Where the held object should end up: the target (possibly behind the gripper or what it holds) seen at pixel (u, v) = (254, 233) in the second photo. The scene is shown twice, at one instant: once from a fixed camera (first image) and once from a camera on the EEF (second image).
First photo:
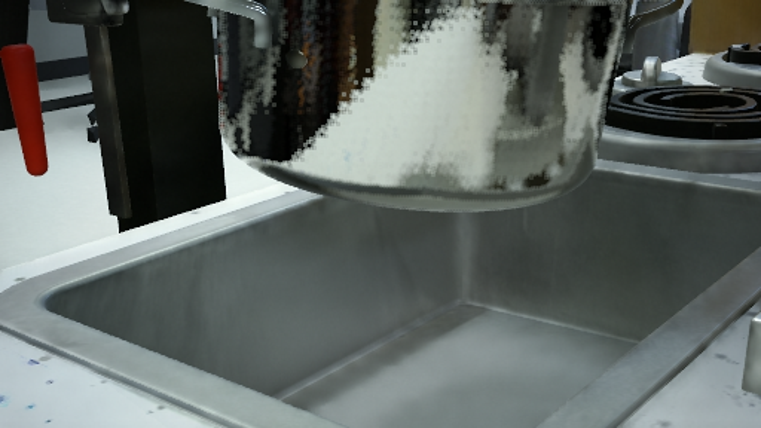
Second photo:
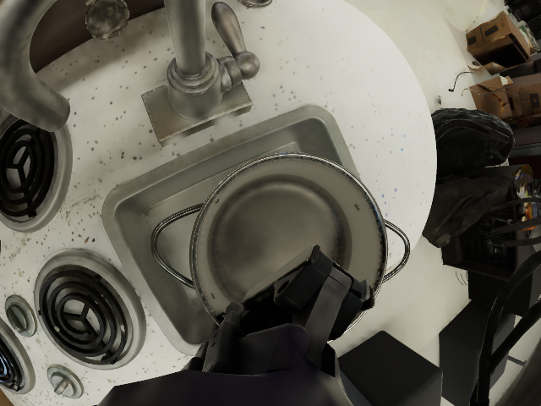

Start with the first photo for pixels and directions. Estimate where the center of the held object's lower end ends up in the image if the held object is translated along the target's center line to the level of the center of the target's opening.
[406, 245]
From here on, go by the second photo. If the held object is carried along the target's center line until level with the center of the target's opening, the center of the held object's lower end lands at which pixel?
[271, 241]
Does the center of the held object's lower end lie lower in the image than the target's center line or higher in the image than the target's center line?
Lower
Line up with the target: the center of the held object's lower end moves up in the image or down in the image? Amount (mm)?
9 mm up
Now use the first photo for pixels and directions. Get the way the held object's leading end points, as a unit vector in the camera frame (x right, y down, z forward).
[-0.09, 0.94, 0.32]
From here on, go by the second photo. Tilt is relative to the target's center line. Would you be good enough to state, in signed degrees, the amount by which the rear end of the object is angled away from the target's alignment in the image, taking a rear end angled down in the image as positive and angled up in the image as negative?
-5°
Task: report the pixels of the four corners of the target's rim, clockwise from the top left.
[109, 207], [320, 113], [374, 248], [189, 348]
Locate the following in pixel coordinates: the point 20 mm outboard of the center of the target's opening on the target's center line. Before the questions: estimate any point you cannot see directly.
[258, 236]
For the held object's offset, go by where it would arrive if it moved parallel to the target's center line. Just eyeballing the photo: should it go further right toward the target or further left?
It should go further left.
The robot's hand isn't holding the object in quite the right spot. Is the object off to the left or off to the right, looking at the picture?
It's off to the right.
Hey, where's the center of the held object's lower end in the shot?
[279, 247]
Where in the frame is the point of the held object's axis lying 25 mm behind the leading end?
[285, 250]
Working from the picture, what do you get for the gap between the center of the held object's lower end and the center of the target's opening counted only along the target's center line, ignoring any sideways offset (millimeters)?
28
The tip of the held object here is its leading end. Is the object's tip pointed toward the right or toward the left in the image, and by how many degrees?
Toward the right, 5°
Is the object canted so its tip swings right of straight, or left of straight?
Right
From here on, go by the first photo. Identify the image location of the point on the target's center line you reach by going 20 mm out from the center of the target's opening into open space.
[462, 185]
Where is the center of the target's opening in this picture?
[463, 244]
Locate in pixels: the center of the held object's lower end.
[404, 161]
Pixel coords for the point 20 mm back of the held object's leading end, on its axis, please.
[411, 101]
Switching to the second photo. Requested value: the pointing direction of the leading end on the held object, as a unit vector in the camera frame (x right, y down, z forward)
[-0.14, 0.07, 0.99]
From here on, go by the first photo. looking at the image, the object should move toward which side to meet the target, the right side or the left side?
the right side
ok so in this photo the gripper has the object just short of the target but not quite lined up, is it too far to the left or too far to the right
too far to the left
